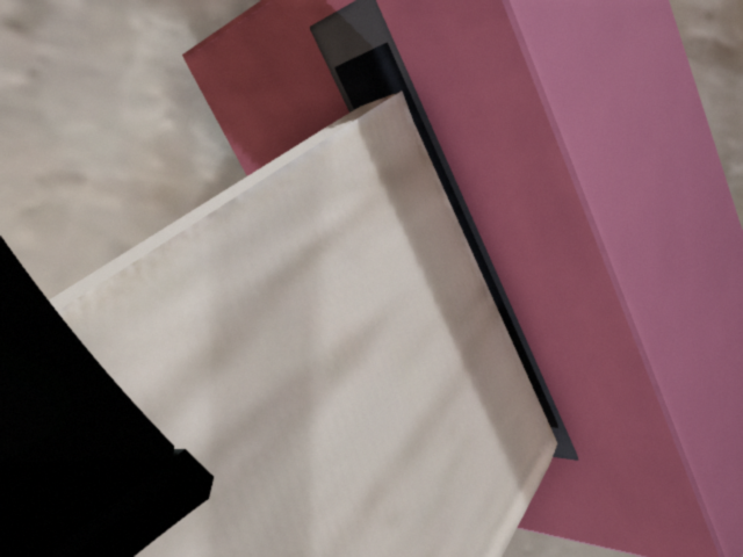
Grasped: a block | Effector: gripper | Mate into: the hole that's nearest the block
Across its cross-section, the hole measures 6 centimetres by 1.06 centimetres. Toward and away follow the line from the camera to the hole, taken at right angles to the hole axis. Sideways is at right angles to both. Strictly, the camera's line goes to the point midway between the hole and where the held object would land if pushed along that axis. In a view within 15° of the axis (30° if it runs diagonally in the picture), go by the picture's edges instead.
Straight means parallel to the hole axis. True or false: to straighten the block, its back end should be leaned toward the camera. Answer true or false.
false

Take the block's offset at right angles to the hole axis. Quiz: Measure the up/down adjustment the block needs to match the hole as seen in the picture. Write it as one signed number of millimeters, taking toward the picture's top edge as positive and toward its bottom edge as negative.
+4.3 mm

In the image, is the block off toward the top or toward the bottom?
Bottom

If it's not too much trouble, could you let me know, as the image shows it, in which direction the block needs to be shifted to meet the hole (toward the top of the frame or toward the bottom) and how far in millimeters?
Toward the top of the frame, 4.3 mm
